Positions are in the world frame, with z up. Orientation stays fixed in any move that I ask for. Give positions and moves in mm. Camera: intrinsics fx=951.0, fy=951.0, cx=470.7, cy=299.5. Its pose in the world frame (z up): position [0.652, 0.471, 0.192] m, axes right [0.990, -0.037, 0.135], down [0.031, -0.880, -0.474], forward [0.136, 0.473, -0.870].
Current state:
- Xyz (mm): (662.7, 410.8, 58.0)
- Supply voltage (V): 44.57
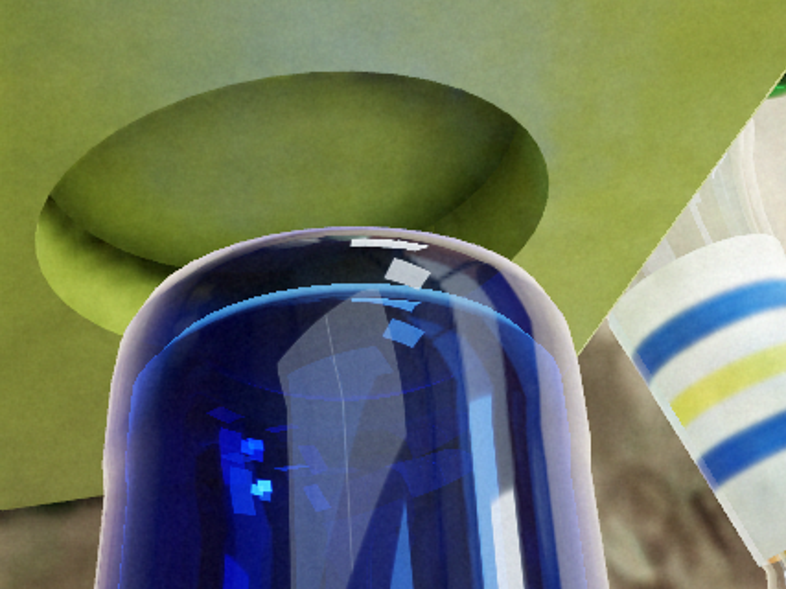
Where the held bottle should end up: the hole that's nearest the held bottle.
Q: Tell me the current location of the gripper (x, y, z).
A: (662.7, 410.8, 58.0)

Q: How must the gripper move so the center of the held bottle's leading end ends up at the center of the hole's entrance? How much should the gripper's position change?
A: (-6.0, 4.4, 15.4)
